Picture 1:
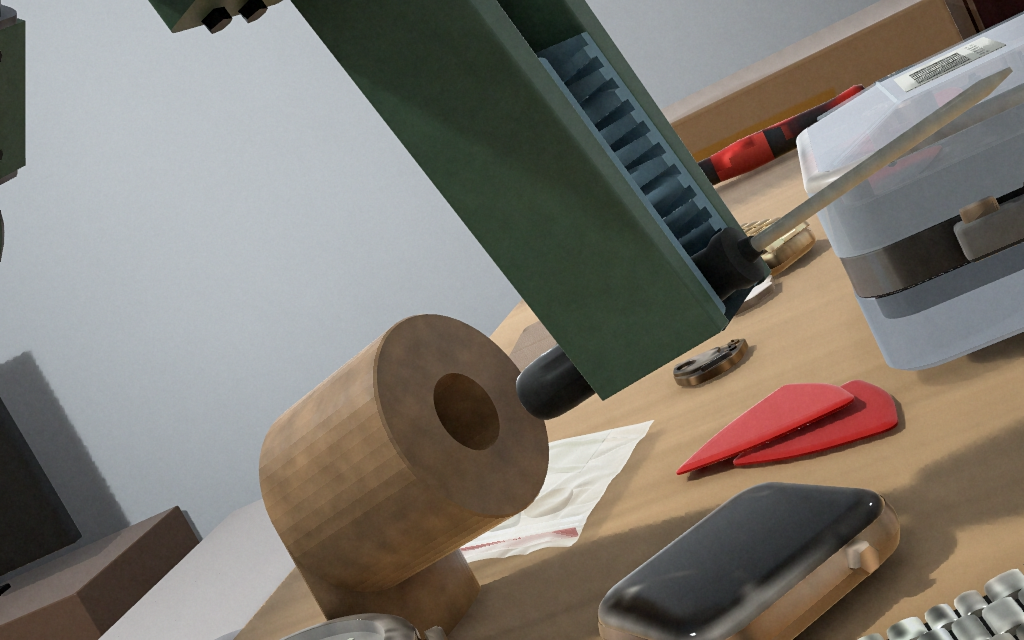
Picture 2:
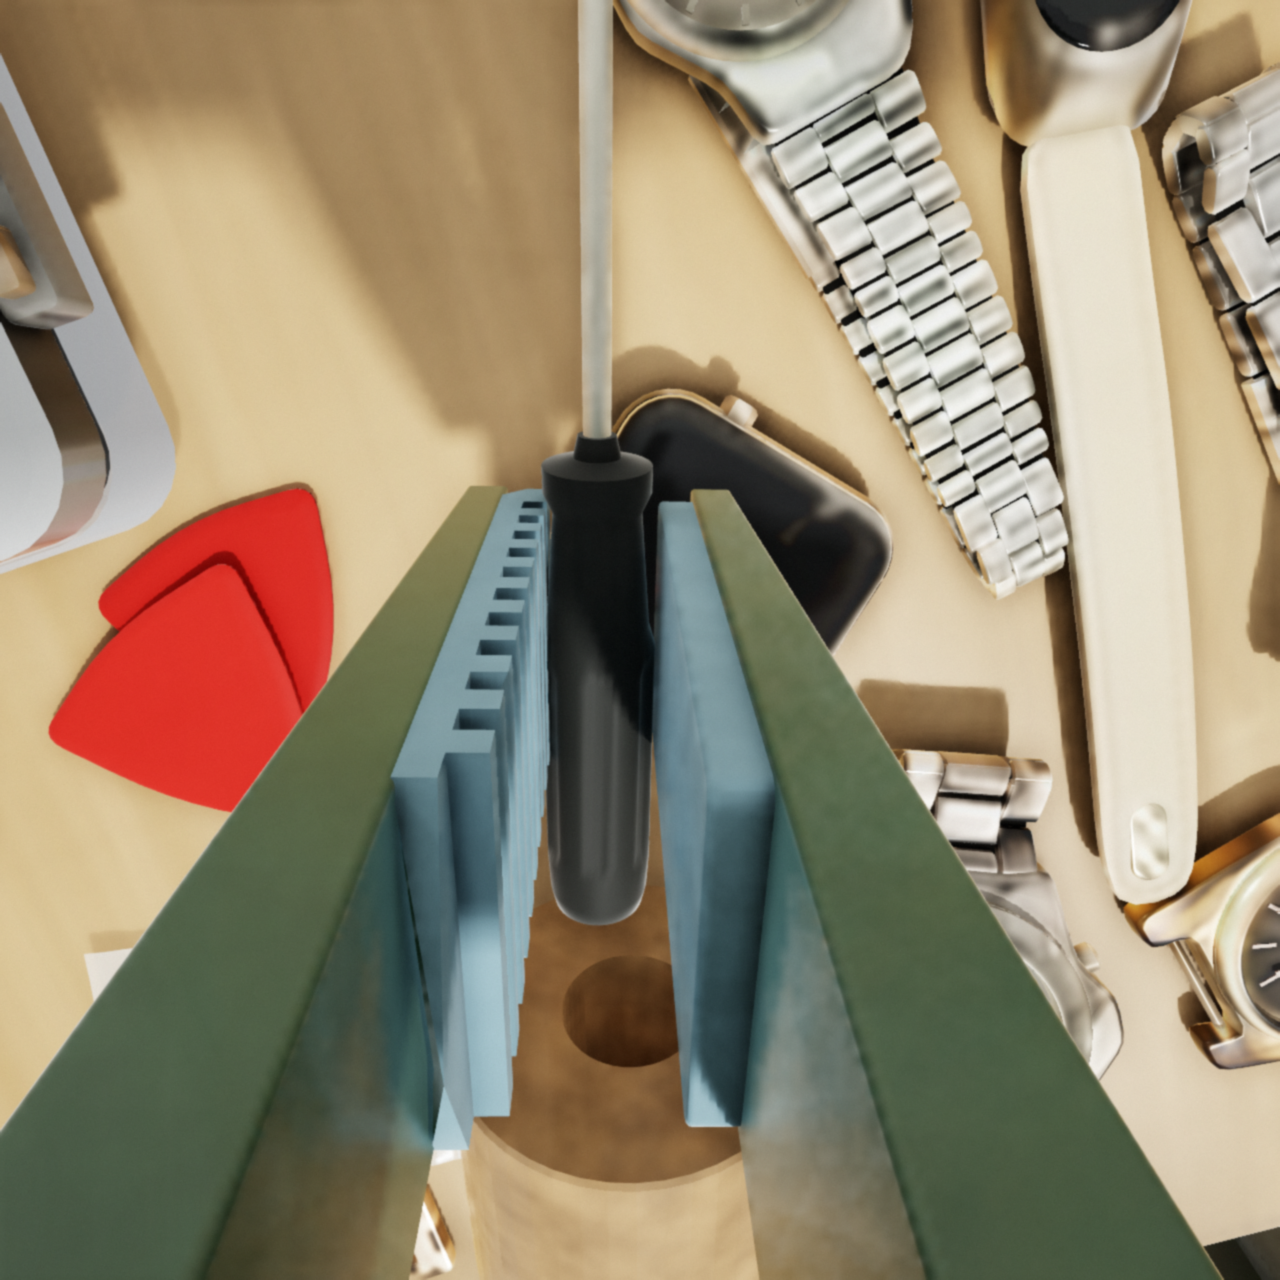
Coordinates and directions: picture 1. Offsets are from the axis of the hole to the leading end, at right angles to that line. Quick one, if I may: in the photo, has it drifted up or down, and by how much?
Down, 4.5 mm
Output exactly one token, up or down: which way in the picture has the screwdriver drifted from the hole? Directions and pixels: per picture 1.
down
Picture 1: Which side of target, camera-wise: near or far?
Far.
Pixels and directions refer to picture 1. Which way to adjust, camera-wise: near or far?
Near.
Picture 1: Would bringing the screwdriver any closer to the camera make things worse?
No
